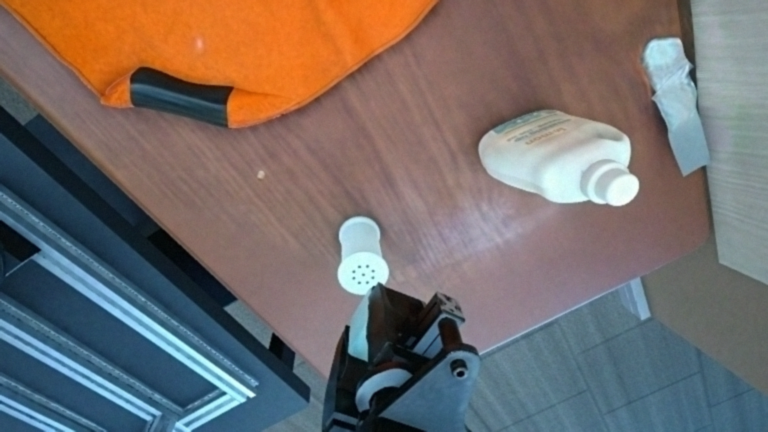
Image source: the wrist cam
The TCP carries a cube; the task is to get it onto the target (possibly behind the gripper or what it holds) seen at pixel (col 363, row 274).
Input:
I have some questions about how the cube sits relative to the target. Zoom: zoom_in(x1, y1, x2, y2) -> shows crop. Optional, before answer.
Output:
zoom_in(310, 230, 460, 380)
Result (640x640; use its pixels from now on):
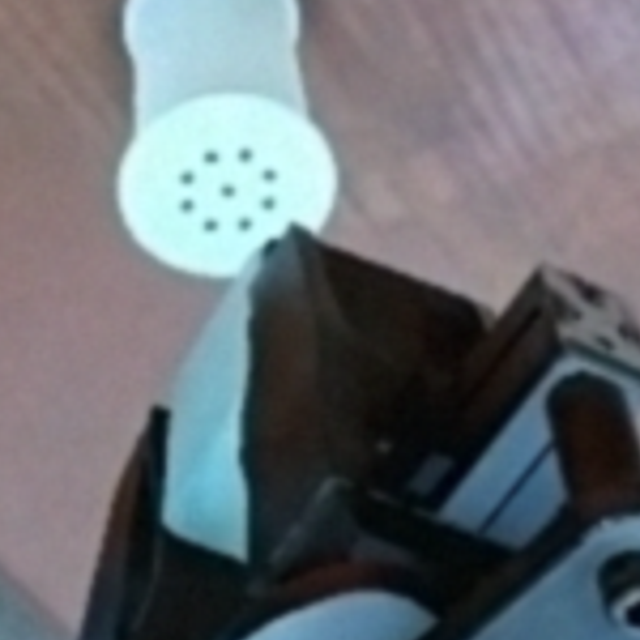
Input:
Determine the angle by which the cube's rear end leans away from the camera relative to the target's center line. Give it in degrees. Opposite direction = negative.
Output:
-1
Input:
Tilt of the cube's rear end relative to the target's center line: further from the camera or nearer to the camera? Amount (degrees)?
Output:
Nearer, 1°
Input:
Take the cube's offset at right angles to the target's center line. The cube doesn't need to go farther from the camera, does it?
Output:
No, it doesn't.
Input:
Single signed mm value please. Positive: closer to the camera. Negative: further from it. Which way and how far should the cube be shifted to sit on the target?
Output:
6.5
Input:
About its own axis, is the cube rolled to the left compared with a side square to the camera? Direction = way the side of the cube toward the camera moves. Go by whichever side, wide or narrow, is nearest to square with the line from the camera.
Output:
No
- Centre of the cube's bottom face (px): [303, 345]
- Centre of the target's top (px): [228, 191]
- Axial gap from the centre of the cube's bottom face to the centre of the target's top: 24.9 mm
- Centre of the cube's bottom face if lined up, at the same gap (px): [239, 311]
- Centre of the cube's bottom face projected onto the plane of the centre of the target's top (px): [284, 223]
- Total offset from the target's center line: 9.6 mm
